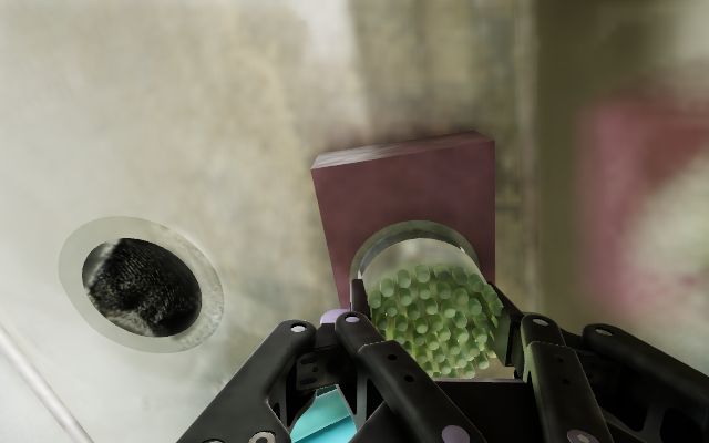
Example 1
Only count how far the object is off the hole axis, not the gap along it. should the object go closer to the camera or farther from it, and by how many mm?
farther from the camera, 5.0 mm
